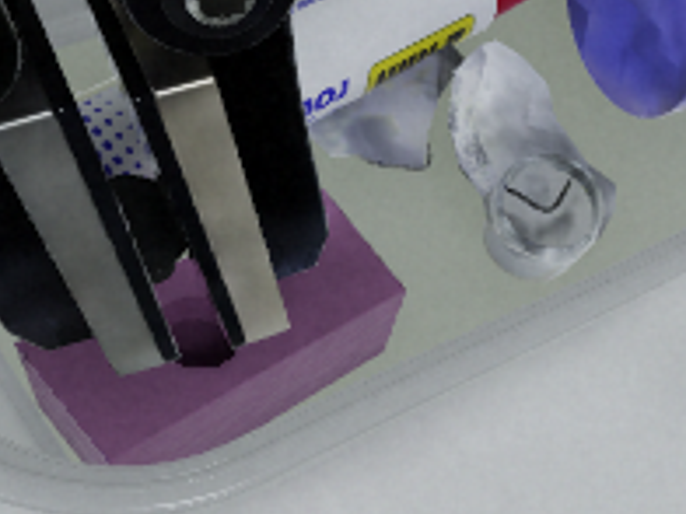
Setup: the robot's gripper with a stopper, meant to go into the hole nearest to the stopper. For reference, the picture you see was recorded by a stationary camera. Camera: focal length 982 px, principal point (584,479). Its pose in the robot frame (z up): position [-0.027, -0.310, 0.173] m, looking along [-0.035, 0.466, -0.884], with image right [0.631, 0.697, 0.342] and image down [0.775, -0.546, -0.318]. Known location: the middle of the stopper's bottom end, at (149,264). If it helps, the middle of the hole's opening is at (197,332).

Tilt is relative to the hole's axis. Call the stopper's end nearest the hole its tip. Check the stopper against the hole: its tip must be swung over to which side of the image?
Left

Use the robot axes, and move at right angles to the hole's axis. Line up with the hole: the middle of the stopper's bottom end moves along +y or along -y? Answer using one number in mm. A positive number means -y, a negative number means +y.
-5.0

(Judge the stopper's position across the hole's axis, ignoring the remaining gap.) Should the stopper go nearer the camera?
No

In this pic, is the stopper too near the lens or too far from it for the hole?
Too near

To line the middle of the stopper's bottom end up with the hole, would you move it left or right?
Right

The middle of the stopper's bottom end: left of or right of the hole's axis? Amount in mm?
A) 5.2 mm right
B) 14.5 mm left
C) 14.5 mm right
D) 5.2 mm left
D

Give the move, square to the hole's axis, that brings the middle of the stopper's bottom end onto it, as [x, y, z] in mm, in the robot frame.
[1.8, 5.0, 0.0]

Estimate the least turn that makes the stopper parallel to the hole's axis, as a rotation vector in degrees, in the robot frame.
[-6, 0, 0]

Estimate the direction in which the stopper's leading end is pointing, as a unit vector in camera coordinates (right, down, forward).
[-0.26, 0.27, 0.93]

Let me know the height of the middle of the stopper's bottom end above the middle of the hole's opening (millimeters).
19.9 mm

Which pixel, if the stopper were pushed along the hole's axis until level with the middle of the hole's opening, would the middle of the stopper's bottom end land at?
(156,340)
